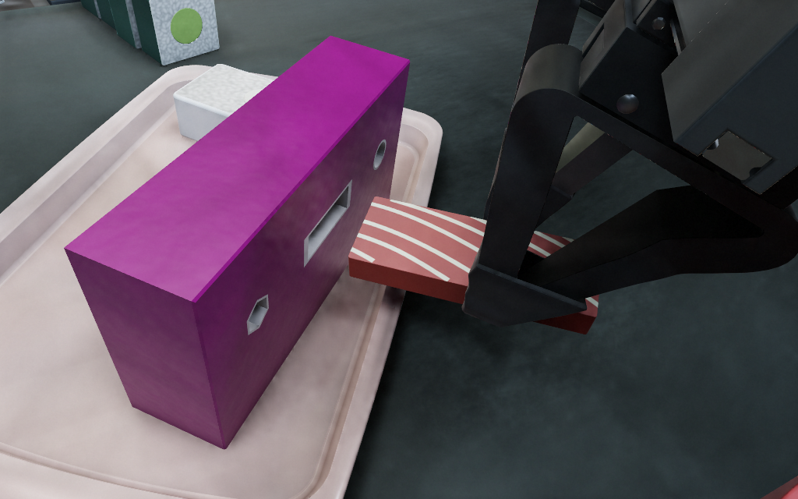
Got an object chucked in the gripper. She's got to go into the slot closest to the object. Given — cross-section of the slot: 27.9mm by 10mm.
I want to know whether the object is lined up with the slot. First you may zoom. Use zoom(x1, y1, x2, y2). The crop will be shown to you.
zoom(280, 130, 500, 350)
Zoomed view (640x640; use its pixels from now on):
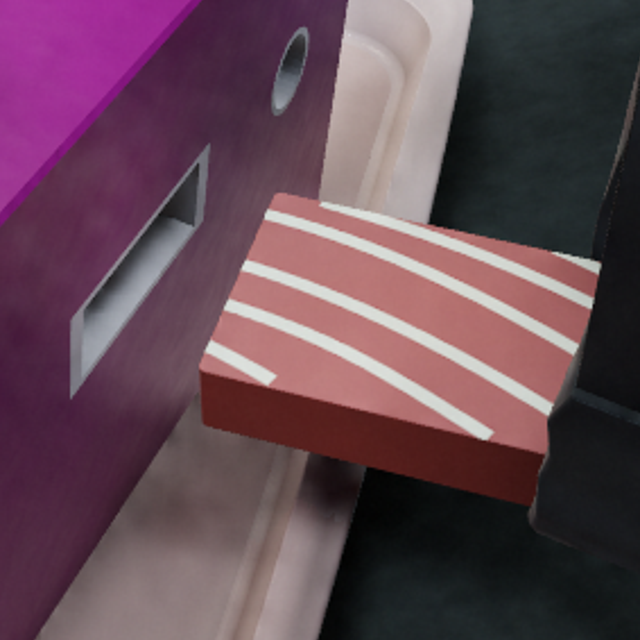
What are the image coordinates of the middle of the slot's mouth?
(143, 265)
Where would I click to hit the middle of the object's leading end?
(237, 304)
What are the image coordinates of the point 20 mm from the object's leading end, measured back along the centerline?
(415, 346)
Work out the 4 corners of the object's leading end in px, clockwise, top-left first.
(275, 190), (275, 248), (197, 425), (192, 368)
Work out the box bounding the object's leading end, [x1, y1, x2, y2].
[192, 190, 275, 425]
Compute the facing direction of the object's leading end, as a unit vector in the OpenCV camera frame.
[-0.96, -0.23, 0.16]
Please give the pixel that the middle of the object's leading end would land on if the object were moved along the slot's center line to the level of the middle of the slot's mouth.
(142, 268)
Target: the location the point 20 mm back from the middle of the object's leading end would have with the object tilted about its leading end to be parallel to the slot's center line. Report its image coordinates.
(408, 368)
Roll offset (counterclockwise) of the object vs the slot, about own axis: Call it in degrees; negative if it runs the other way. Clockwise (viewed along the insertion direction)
6.0
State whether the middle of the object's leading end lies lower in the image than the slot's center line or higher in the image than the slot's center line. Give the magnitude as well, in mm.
0.4 mm lower
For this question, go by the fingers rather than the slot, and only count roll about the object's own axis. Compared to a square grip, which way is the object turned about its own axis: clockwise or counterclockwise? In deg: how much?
6.0° counterclockwise
